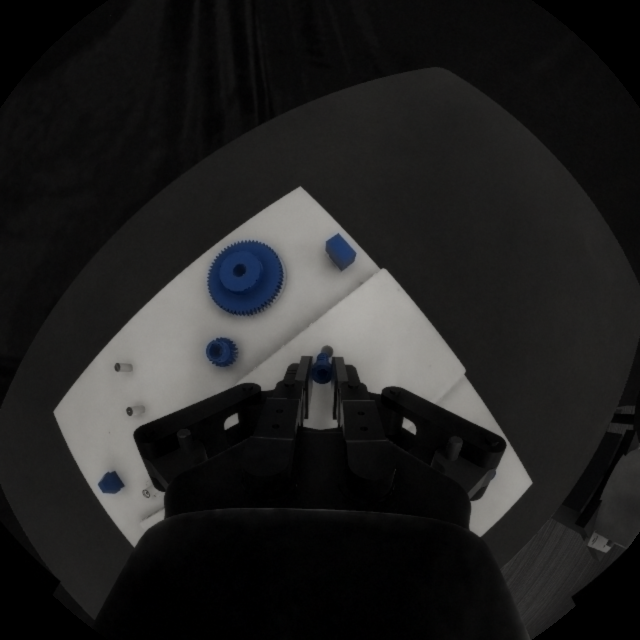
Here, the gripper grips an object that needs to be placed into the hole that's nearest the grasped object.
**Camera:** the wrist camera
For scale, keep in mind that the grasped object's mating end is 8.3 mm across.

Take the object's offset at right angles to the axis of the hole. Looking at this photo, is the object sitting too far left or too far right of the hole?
It's sitting too far left.
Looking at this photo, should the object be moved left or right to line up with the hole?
It should be moved right.
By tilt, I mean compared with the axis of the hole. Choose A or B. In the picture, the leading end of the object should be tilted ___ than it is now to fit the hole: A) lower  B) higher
A
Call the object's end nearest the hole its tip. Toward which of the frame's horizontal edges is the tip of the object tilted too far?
Toward the top edge
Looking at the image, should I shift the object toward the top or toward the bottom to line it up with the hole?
Shift it toward the top of the image.
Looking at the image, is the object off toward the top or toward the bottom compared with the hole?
It's off toward the bottom of the image.
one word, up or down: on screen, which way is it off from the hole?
down
